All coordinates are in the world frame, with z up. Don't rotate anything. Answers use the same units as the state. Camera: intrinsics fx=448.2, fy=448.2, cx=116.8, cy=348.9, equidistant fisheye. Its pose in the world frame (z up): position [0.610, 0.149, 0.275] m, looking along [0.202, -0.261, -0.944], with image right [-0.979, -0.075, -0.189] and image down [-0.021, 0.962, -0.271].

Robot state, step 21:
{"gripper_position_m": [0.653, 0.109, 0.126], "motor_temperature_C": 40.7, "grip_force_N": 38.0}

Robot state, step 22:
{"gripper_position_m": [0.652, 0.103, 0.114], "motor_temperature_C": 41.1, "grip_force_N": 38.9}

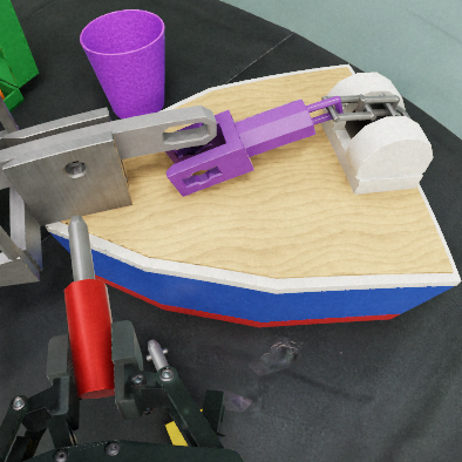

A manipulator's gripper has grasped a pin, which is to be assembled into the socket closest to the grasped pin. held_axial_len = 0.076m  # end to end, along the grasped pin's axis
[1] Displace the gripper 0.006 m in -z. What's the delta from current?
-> [0.000, 0.000, -0.006]
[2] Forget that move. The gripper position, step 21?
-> [0.653, 0.109, 0.126]
